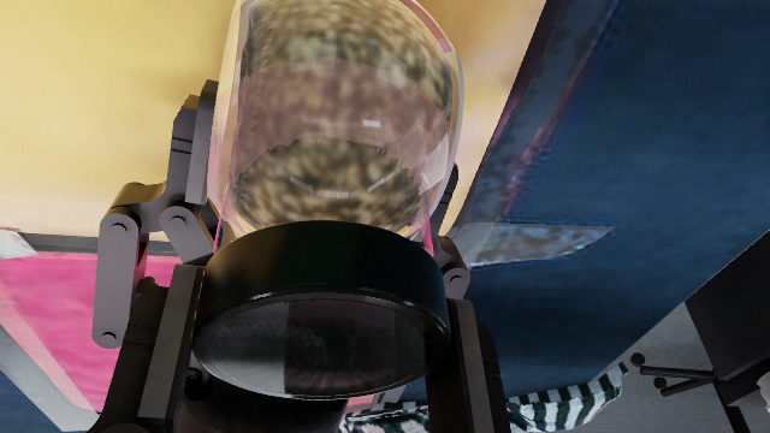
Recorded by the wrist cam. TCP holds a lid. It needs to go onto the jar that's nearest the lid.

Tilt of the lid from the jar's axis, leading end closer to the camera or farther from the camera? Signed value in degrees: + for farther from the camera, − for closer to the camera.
1
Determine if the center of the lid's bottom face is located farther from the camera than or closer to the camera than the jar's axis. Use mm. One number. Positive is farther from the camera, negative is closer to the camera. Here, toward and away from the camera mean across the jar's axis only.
3.3
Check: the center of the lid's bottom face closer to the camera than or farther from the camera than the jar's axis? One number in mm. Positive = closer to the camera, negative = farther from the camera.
-3.3
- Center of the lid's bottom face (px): x=325, y=292
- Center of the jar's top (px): x=326, y=232
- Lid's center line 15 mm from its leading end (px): x=324, y=343
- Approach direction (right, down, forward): [-0.04, -0.78, 0.62]
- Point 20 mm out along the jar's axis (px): x=324, y=292
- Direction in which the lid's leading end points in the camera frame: [-0.05, -0.78, 0.63]
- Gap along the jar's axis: 18.2 mm
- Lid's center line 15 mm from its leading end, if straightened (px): x=323, y=343
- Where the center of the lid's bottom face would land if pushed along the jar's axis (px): x=327, y=238
